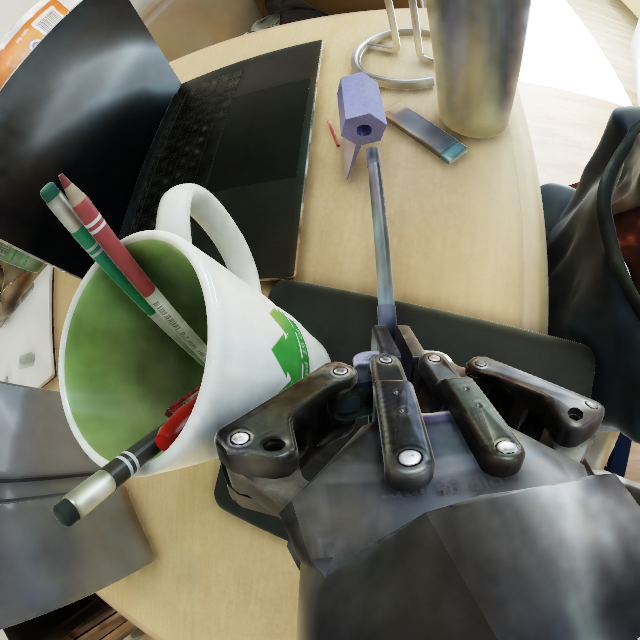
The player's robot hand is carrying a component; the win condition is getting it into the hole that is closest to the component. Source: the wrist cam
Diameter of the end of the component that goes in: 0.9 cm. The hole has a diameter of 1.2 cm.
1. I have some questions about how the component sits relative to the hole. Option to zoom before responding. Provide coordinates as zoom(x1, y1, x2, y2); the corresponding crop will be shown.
zoom(320, 100, 420, 200)
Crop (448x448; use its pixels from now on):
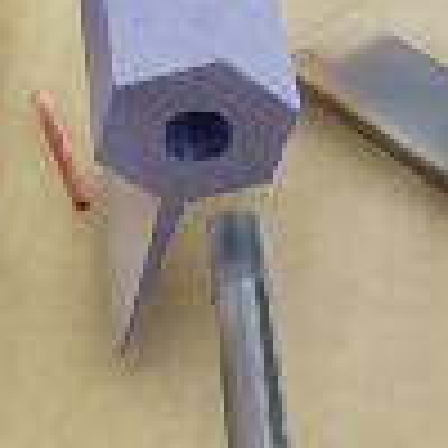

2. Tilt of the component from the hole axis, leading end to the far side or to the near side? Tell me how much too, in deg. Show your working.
If it were straight, the component would be seen about 47° from end-on
It's seen about 48° from end-on
Its back end leans 48 - 47 = 1° to the far side, so its leading end points to the near side
=> near side, 1 deg

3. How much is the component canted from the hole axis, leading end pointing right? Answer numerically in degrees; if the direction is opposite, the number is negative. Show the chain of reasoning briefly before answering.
Leading end at (233, 222)
30 mm back along its center line: (251, 376)
If it were straight, that would be at (255, 373)
The difference has a component of 4.2 px left
At about 7.04 px/mm, that's 4.2 / 7.04 = 0.6 mm
Its back end leans asin(0.6 / 30) = 1° that way, so its leading end points right
=> 1

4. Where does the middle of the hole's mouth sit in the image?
(196, 136)

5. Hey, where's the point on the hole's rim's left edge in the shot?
(159, 140)

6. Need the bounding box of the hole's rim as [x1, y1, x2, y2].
[159, 110, 233, 161]

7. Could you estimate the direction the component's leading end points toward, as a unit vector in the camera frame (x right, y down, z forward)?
[-0.01, -0.98, 0.22]

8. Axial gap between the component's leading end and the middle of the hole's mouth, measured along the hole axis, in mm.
23.5 mm

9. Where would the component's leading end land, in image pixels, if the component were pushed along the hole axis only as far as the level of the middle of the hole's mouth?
(217, 121)

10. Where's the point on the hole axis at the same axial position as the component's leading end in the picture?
(211, 237)
